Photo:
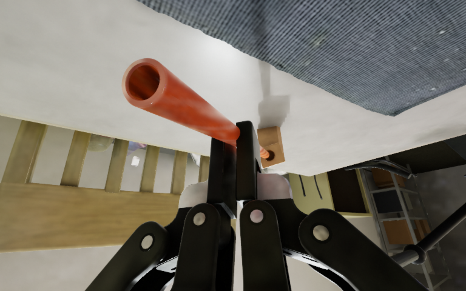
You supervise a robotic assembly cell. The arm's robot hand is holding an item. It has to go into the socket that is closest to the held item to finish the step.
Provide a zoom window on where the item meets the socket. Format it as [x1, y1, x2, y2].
[210, 110, 310, 210]
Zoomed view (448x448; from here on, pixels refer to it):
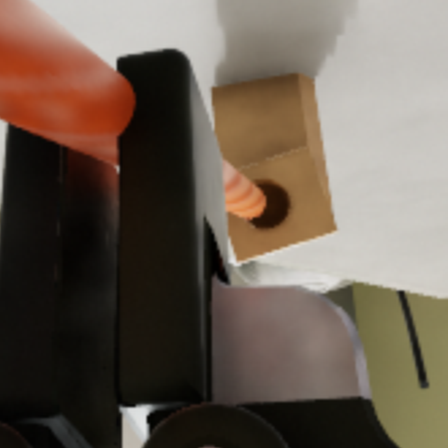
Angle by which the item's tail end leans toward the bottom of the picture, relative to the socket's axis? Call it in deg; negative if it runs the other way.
-1
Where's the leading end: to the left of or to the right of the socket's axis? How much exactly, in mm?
4 mm left
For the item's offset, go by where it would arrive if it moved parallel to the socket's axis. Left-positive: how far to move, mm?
-4 mm
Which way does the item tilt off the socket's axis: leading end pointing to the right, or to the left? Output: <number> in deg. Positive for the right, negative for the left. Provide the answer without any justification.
1
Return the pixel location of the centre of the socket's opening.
(263, 203)
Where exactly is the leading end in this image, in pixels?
(249, 201)
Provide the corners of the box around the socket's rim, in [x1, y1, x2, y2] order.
[238, 178, 289, 229]
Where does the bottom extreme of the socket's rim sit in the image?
(264, 229)
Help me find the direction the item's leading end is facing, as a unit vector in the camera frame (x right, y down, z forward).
[0.24, 0.10, 0.97]
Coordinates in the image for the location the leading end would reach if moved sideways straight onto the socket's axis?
(263, 203)
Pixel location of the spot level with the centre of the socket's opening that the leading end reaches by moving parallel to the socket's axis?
(249, 202)
